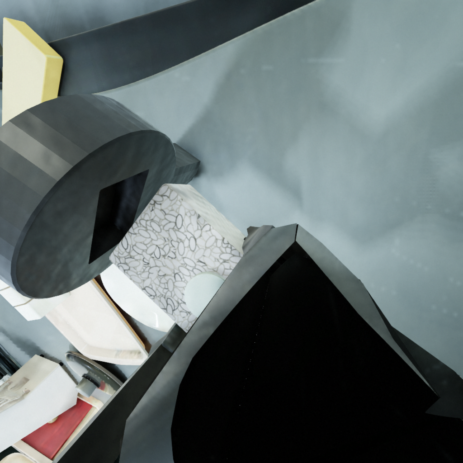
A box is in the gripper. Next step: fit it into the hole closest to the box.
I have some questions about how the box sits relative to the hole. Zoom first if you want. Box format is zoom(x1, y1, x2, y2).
zoom(10, 90, 250, 330)
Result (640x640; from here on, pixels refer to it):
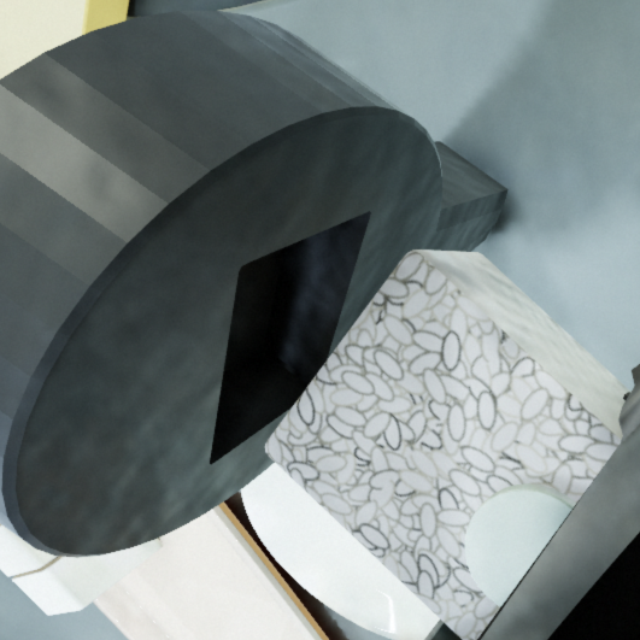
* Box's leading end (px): (373, 342)
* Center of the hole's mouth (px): (288, 342)
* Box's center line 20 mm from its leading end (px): (472, 435)
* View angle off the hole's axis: 67°
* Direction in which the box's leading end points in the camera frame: [-0.73, -0.68, 0.03]
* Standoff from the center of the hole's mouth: 8.8 mm
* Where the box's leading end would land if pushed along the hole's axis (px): (325, 308)
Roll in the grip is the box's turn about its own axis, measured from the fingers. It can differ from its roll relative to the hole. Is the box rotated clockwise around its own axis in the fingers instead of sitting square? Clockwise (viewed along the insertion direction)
Yes
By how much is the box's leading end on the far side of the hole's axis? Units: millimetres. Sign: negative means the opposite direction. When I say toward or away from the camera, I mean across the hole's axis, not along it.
2.4
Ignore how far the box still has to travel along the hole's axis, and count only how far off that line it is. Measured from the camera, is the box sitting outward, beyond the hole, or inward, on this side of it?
Outward
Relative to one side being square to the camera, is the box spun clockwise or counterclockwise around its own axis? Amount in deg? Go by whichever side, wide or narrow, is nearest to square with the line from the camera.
Counterclockwise, 27°
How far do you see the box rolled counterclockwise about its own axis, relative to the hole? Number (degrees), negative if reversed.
-21
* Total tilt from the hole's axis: 8°
